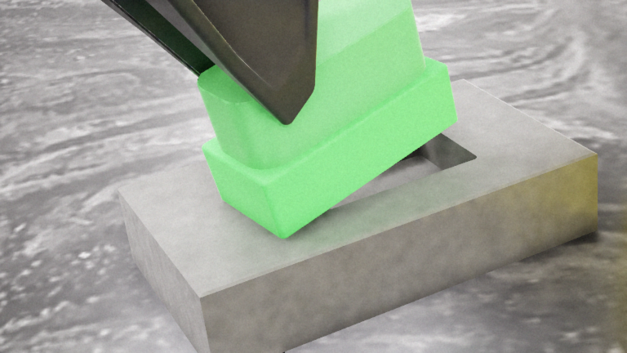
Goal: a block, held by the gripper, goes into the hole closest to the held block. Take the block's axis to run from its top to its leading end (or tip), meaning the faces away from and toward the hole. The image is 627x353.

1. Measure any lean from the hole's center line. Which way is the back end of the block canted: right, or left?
It's canted left.

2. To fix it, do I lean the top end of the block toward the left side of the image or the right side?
Right side

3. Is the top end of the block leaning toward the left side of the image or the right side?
Left side

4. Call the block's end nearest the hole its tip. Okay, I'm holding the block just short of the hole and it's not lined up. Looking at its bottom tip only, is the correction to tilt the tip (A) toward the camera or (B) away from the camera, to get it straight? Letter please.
A

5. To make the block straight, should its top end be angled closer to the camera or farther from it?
It should be angled farther from the camera.

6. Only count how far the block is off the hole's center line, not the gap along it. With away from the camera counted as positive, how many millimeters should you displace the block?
5 mm

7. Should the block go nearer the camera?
No

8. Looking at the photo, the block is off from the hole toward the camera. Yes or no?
Yes

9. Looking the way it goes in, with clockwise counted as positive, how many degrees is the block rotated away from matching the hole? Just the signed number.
-10

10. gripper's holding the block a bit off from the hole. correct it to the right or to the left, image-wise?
to the right
